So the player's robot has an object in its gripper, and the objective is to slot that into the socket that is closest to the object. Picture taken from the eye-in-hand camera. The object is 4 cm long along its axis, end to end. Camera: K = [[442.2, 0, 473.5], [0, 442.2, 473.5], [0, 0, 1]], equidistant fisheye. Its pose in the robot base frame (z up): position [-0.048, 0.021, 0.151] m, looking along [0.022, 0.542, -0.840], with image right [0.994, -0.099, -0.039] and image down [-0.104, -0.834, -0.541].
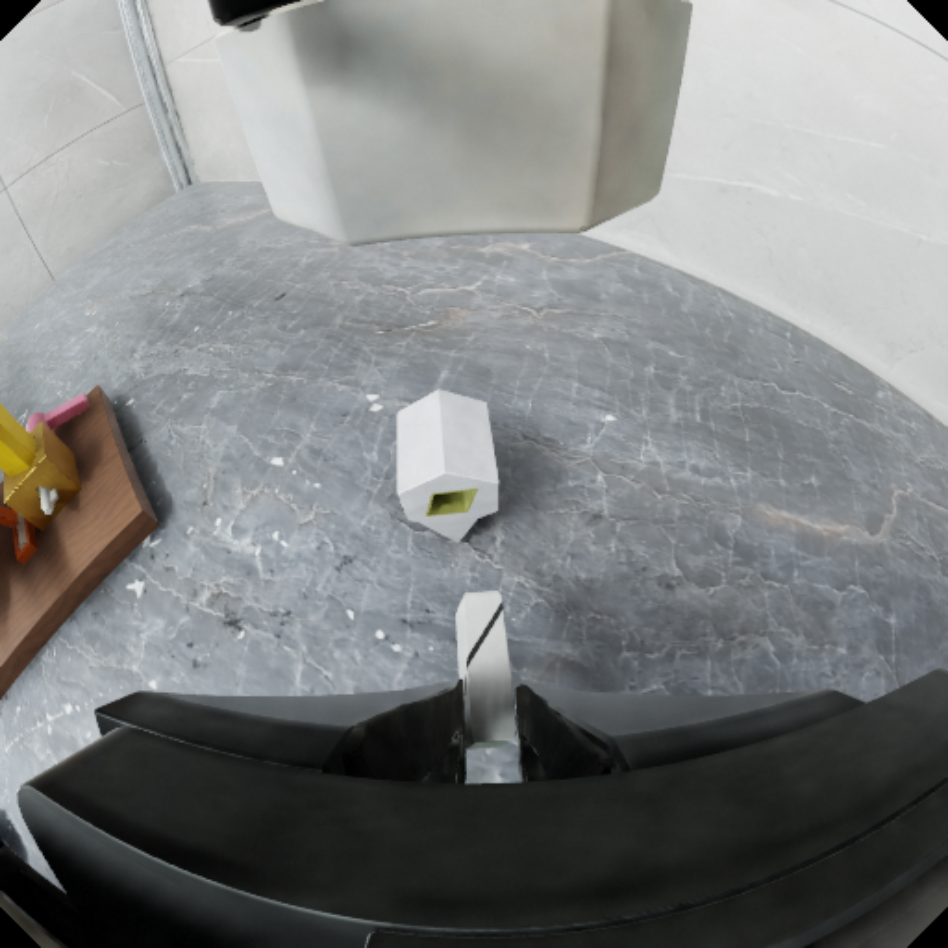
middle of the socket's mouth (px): (450,503)
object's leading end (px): (477,599)
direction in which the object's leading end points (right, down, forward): [-0.07, -0.69, 0.72]
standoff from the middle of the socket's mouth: 33.0 mm
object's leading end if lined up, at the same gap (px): (459,605)
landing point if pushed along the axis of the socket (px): (466,495)

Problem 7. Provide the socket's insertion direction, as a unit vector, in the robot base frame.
[0.00, 1.00, 0.00]

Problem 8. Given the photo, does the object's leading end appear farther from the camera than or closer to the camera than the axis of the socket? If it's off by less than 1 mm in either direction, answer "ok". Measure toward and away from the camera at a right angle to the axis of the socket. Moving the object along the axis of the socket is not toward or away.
closer

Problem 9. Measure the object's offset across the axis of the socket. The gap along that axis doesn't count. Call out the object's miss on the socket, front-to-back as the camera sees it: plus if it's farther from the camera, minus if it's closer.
-4.2 mm

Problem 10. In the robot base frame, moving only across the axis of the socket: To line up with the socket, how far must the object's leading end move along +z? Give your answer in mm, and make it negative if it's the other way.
-4.1

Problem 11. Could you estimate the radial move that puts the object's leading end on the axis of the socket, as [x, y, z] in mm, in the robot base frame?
[-5.1, 0.0, -4.1]

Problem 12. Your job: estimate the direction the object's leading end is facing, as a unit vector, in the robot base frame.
[0.02, 0.97, -0.22]

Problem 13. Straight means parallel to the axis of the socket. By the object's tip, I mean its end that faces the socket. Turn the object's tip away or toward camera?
toward

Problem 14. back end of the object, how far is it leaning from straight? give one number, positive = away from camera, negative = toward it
-12.9°

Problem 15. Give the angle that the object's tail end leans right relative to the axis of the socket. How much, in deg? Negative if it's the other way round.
-1.5
